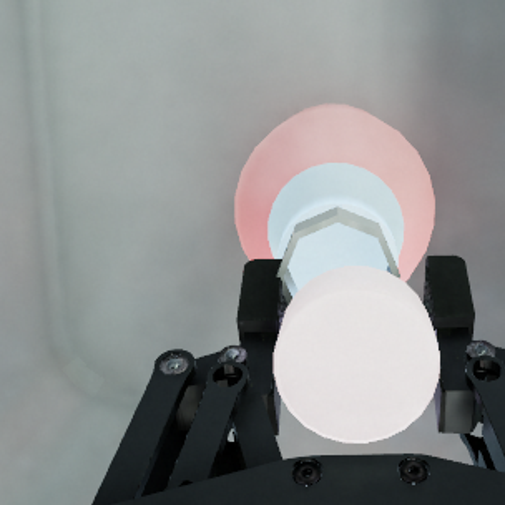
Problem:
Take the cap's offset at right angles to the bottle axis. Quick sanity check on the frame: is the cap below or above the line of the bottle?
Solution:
Below

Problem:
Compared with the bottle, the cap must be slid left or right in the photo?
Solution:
Left

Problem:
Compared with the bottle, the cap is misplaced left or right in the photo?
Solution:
Right

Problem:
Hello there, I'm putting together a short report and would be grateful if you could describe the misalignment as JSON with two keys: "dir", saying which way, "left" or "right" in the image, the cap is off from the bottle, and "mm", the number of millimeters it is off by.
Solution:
{"dir": "right", "mm": 3.4}
